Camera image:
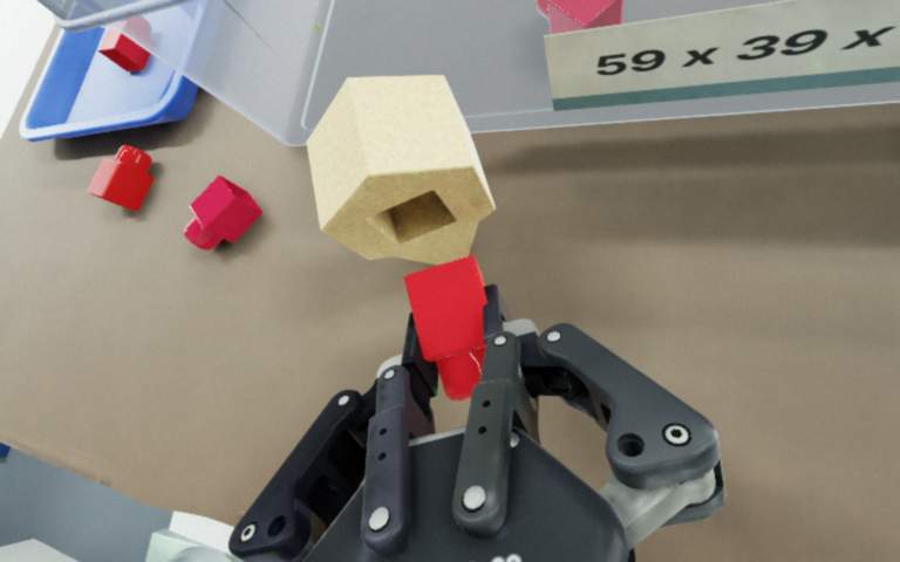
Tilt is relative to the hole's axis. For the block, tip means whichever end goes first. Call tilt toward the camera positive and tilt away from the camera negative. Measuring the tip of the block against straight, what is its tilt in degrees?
+7°
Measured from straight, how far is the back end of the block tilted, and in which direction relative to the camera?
7°, away from the camera
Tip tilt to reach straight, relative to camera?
7° away from the camera.
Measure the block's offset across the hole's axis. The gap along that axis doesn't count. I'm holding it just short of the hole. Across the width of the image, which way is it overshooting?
To the right.
